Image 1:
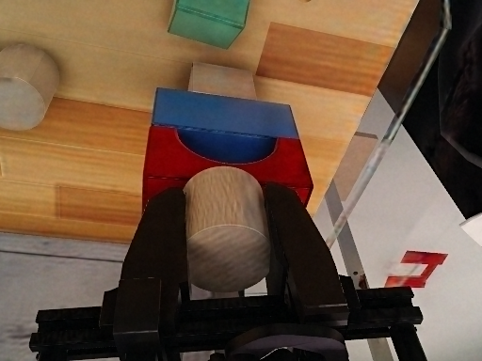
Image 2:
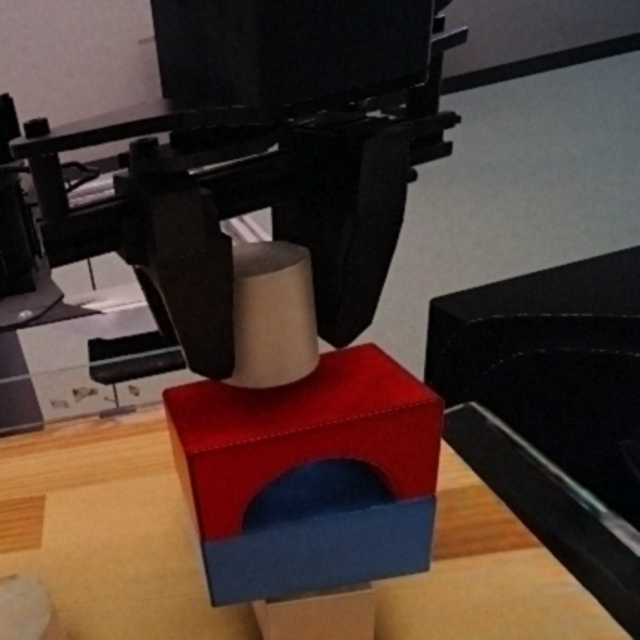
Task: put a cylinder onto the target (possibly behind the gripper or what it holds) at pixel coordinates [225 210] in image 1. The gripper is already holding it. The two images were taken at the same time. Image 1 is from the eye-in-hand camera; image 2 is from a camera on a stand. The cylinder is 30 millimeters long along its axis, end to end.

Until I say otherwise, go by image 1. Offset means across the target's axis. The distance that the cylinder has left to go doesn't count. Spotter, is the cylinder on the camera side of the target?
Yes
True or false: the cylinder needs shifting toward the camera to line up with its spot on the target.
False
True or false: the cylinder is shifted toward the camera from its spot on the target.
True
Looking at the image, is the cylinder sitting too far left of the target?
Yes
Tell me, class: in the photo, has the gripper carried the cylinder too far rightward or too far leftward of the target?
It has carried it too far leftward.
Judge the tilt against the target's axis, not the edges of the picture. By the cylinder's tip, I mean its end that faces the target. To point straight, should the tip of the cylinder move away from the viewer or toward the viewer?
toward
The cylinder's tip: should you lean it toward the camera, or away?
toward
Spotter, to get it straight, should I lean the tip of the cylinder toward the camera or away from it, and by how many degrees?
Toward the camera, 5°
